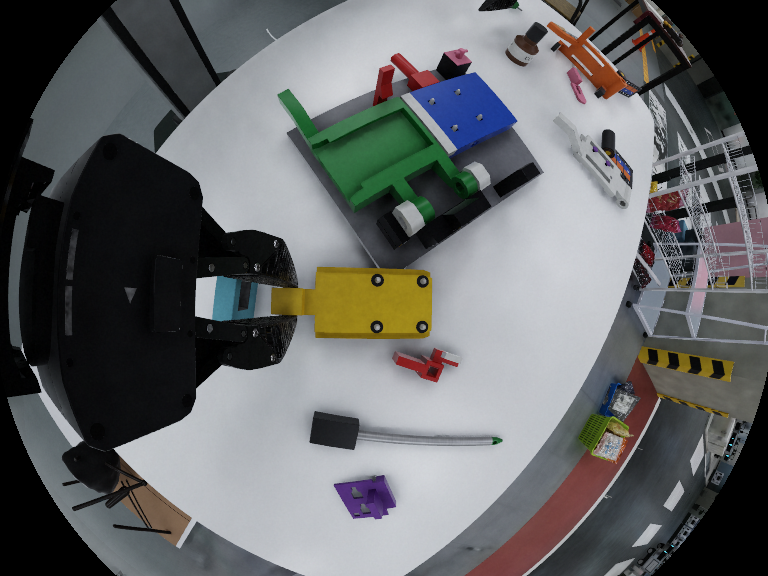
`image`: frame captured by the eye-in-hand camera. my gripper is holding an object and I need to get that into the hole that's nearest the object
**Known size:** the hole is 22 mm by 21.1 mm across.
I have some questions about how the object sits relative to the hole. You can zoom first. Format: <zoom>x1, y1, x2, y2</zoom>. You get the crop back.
<zoom>200, 180, 400, 380</zoom>
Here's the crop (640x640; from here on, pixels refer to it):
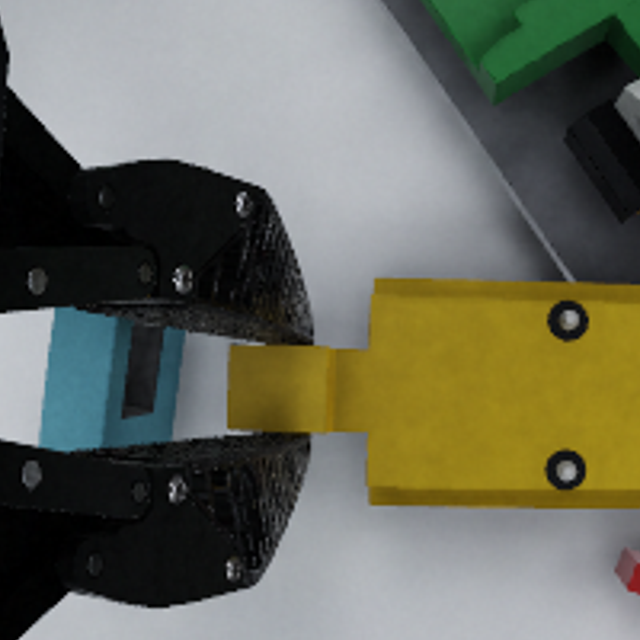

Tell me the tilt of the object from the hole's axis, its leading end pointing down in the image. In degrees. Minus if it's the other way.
7.3

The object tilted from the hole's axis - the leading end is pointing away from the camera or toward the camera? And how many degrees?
1.5° away

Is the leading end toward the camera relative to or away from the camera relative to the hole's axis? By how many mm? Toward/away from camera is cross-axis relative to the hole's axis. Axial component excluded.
Can't tell exactly from this view: somewhere between 11.0 mm toward and 0.0 mm. A closer look or another angle would help.

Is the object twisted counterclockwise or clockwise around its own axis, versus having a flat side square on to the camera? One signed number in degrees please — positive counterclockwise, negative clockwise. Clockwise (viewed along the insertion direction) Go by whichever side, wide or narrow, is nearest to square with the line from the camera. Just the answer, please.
-0.2
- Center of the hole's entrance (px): [143, 368]
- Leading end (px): [238, 387]
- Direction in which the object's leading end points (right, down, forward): [-0.99, -0.02, -0.12]
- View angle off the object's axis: 73.8°

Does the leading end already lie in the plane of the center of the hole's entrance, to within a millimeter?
No
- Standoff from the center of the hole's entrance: 26.7 mm
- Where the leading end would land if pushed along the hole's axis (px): [139, 370]
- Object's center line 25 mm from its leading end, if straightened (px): [337, 403]
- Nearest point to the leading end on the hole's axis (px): [241, 385]
